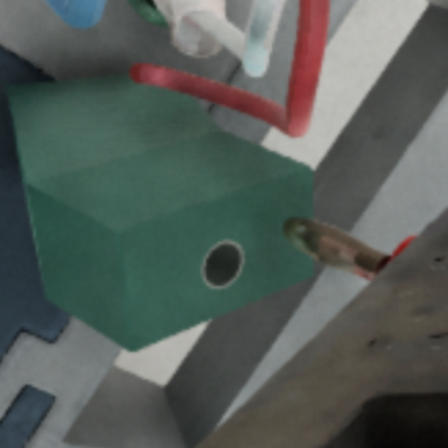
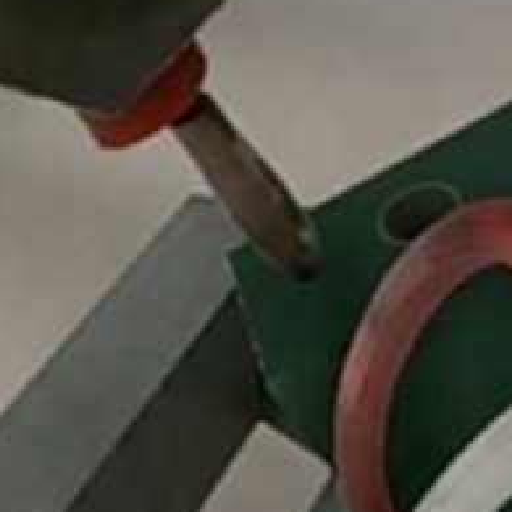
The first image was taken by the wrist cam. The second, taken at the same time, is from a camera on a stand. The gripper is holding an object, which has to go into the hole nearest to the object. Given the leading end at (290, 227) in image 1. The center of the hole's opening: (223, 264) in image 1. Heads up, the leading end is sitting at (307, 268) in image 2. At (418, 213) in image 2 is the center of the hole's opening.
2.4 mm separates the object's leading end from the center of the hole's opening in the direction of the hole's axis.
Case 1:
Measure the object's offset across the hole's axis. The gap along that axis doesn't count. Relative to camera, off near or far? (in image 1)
Far
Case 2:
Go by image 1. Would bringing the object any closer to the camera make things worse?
No
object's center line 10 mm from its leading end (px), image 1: (352, 256)
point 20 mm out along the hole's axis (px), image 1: (352, 331)
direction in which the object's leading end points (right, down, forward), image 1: [-0.76, -0.37, 0.54]
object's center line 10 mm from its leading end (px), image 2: (229, 159)
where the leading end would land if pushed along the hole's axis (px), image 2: (325, 293)
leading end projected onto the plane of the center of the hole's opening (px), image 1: (276, 220)
